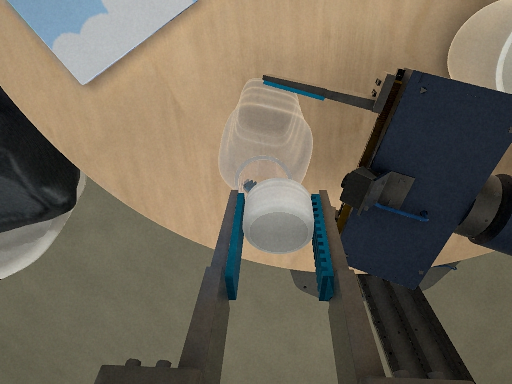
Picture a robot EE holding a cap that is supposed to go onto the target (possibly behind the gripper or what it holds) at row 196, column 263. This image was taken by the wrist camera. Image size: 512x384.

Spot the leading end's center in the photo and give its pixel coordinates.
[278, 201]

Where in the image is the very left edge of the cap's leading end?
[246, 201]

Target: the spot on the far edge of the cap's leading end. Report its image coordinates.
[277, 223]

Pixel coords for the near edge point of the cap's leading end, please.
[278, 175]

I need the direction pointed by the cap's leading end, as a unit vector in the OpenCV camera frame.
[0.05, -0.63, 0.77]

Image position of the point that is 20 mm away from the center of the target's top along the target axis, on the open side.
[262, 217]

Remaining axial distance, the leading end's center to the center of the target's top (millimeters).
7.0 mm

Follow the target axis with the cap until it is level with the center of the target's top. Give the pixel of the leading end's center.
[278, 194]

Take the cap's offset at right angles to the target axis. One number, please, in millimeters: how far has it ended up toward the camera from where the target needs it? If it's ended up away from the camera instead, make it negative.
+1.0 mm

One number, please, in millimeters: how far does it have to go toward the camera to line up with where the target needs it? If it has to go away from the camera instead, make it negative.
-1.0 mm

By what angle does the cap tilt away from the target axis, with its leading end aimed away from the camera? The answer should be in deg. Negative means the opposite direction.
-11

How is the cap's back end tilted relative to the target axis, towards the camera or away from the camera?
Away
